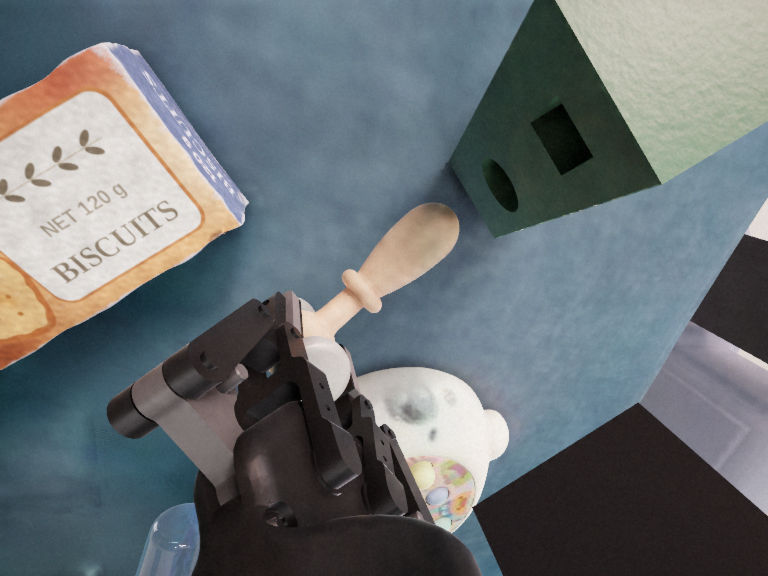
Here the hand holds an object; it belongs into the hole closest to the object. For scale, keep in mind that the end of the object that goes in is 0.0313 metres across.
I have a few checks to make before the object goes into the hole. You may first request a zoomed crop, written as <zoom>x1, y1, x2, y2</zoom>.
<zoom>260, 130, 550, 420</zoom>
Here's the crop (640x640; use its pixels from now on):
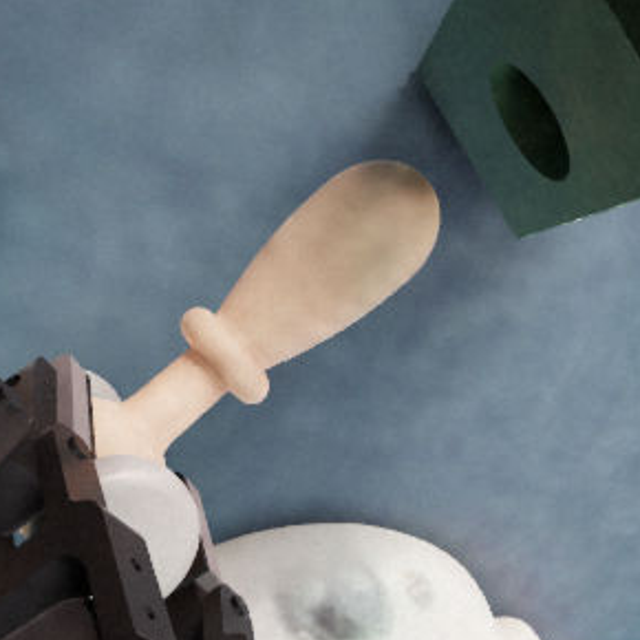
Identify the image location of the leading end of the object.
(423, 182)
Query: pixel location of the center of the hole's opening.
(528, 123)
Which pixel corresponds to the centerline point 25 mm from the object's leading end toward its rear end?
(350, 245)
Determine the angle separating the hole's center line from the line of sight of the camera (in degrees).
70
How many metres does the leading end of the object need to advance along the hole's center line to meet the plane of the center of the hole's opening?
0.028 m
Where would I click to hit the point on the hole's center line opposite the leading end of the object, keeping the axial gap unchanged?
(429, 183)
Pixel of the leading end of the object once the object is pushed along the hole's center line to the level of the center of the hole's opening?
(521, 122)
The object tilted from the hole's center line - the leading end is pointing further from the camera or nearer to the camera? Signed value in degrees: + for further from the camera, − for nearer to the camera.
10
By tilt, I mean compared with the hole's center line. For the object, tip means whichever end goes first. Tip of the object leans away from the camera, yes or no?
Yes
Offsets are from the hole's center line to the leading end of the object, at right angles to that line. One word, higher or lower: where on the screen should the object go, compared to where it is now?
lower
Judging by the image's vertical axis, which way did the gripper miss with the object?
Up
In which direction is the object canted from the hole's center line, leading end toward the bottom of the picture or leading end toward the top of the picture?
up
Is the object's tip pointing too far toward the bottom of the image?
No
